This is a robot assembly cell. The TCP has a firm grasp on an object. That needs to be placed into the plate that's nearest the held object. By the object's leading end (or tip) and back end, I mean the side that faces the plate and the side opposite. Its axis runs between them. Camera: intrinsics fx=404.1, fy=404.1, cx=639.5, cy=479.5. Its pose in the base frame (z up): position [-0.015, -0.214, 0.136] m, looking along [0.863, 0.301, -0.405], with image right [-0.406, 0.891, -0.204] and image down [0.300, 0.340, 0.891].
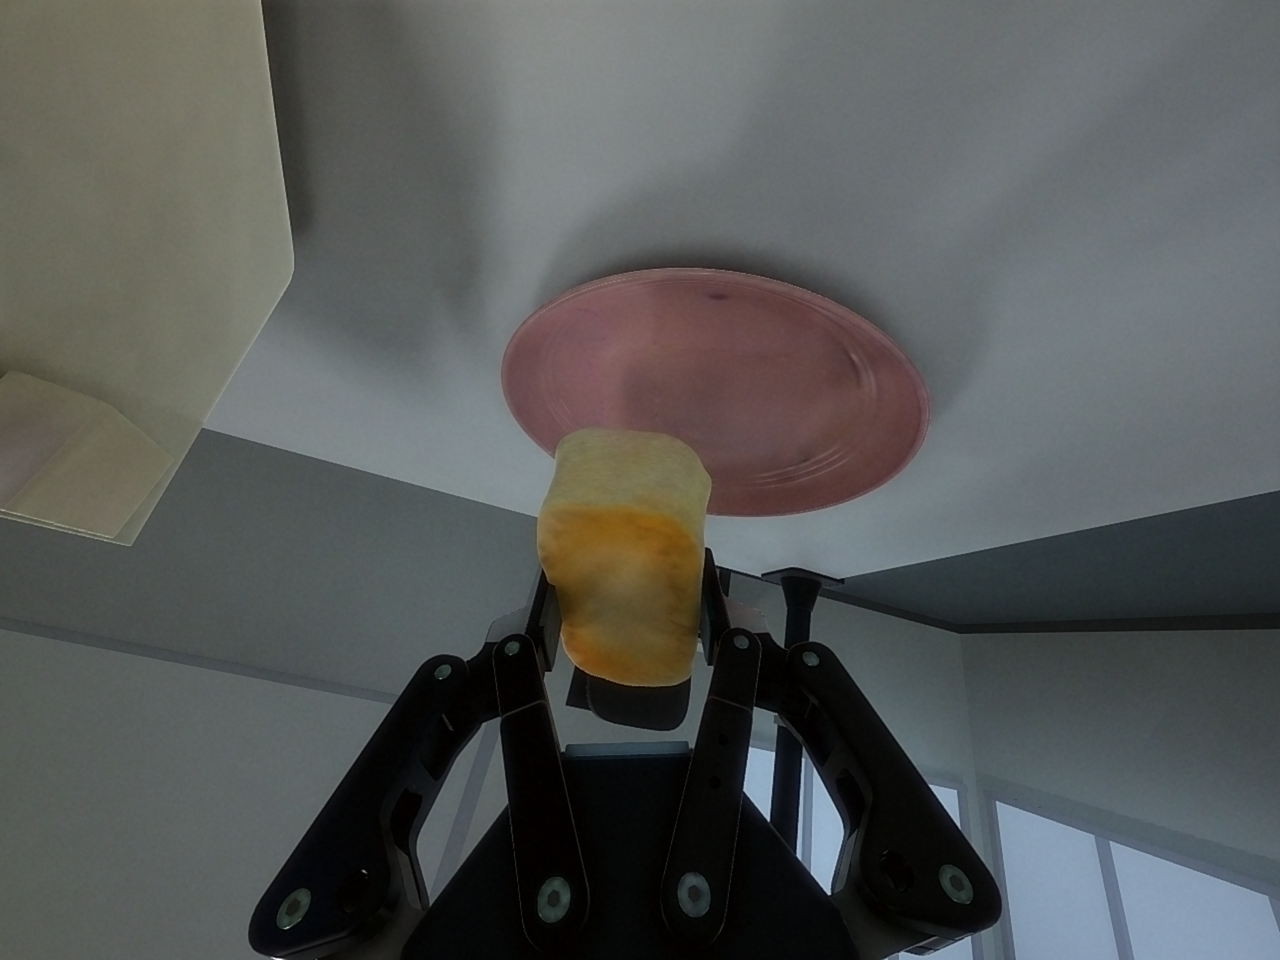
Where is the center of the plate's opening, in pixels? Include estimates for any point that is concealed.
x=693, y=443

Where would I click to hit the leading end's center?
x=635, y=534

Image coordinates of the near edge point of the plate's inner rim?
x=738, y=282

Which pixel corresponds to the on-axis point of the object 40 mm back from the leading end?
x=612, y=613

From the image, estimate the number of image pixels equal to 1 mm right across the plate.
1.9

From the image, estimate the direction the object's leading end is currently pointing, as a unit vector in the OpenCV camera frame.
[0.20, -0.60, 0.78]

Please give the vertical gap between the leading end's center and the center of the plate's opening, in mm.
57.6 mm

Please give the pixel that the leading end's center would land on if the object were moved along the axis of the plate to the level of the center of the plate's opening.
x=660, y=424

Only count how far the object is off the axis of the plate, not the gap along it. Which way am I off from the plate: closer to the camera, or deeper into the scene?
Closer to the camera.

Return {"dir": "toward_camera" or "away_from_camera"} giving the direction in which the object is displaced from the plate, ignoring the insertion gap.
{"dir": "toward_camera"}

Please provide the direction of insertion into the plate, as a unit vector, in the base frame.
[0.00, 0.00, -1.00]

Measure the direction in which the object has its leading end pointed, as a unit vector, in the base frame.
[0.41, 0.21, -0.89]

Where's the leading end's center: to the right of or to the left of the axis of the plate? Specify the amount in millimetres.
left, 18.4 mm

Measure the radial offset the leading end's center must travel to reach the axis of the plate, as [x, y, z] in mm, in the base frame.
[4.3, 21.9, 0.0]

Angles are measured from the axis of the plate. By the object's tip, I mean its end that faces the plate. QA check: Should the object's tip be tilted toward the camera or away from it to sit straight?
The tip should be tilted 27° toward the camera.

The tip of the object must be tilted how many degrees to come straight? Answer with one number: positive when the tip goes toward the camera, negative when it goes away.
+27°

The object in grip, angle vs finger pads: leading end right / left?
right
